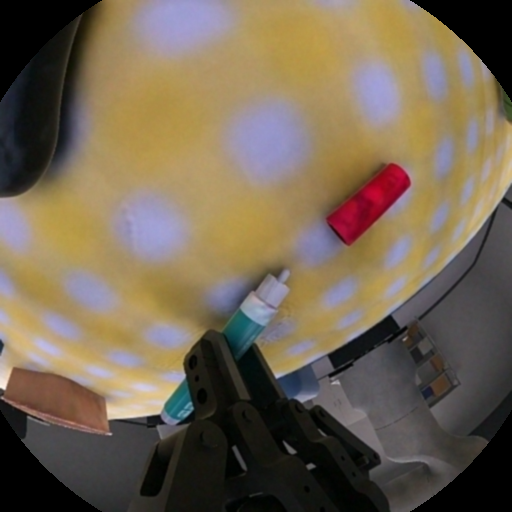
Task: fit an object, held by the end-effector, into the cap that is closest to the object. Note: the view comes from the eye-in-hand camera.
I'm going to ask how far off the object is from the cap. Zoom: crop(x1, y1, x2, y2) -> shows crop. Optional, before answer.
crop(220, 190, 390, 360)
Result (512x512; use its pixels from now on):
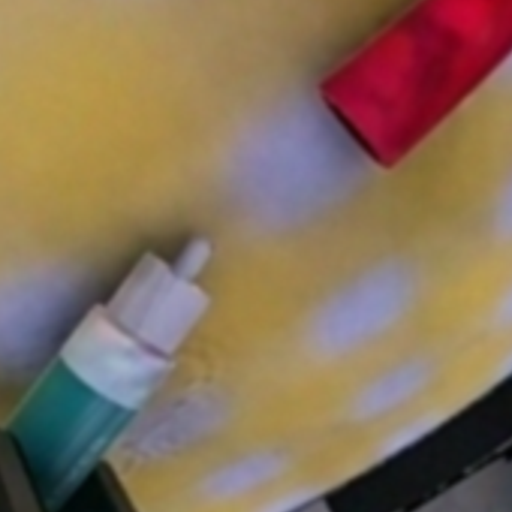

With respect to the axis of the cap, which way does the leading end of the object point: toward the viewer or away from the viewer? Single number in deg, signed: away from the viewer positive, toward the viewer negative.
+13

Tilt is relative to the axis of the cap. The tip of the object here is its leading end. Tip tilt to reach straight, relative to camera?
13° toward the camera.

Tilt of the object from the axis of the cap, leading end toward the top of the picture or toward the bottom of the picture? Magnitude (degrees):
14 degrees up

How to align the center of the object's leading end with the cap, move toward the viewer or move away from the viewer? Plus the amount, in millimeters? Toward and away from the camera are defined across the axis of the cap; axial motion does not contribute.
Can't tell exactly from this view: probably between 12.0 mm toward and 10.0 mm away. A closer look or another angle would help.
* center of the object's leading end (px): [208, 237]
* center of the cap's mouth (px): [352, 128]
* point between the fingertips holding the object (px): [18, 504]
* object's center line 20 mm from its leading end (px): [130, 342]
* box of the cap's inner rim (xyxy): [321, 93, 382, 164]
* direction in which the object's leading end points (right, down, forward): [0.59, -0.81, -0.01]

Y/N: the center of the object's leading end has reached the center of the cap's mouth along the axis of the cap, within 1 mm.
no
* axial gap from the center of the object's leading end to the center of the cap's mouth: 27.0 mm
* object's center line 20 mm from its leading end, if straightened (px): [113, 315]
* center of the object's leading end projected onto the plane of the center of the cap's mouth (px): [344, 119]
